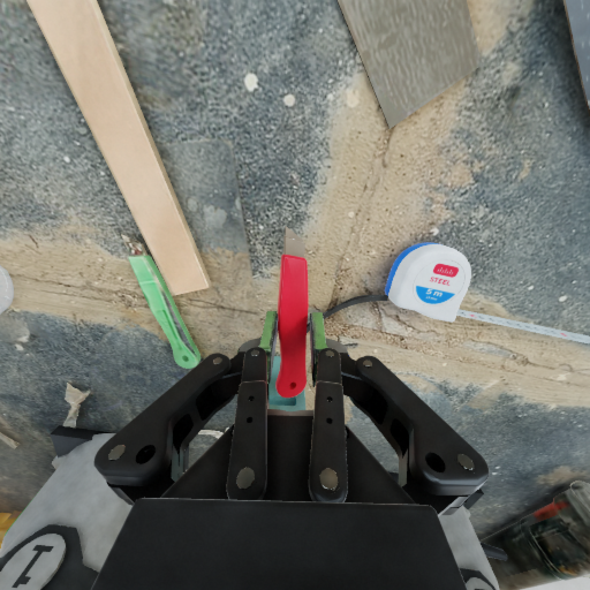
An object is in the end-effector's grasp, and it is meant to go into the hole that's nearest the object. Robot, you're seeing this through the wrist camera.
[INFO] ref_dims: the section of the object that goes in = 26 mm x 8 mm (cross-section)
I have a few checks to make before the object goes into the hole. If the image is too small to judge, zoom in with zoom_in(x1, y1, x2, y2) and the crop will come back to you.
zoom_in(210, 270, 360, 420)
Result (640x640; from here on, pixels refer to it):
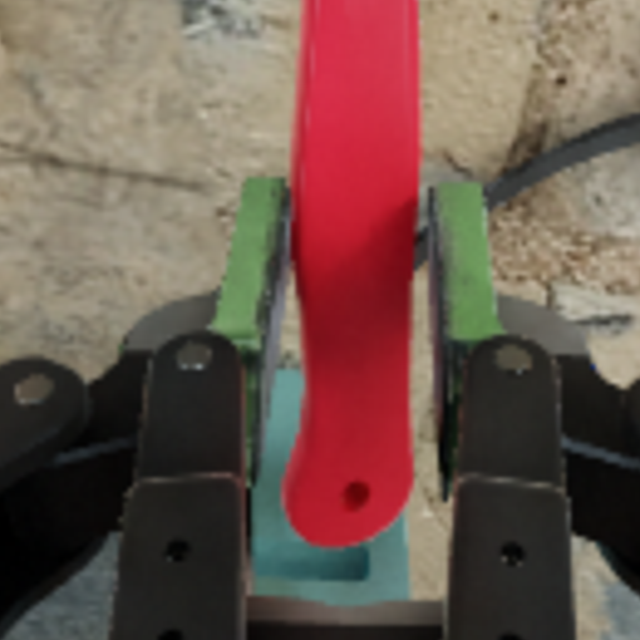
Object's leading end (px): x=347, y=534
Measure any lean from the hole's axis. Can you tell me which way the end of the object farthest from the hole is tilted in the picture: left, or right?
Left
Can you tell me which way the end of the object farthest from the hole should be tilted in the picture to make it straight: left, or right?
Right
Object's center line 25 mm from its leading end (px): x=348, y=437
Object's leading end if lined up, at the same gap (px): x=305, y=532
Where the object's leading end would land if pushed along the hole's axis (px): x=344, y=562
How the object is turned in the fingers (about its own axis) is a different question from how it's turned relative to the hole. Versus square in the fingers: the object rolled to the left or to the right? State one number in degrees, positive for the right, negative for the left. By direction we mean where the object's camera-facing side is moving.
+20.4
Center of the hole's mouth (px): x=302, y=559
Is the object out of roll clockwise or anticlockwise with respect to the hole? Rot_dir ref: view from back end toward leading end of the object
Anticlockwise
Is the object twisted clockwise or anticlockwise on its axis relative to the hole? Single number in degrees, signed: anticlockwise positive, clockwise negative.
+18.6
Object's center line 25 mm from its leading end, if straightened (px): x=357, y=437
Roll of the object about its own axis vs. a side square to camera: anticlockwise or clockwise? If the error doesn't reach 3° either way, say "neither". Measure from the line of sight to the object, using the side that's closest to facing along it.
Anticlockwise
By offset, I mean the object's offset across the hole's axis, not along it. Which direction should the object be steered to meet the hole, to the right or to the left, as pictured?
It should be steered to the left.
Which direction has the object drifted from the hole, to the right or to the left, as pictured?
It has drifted to the right.
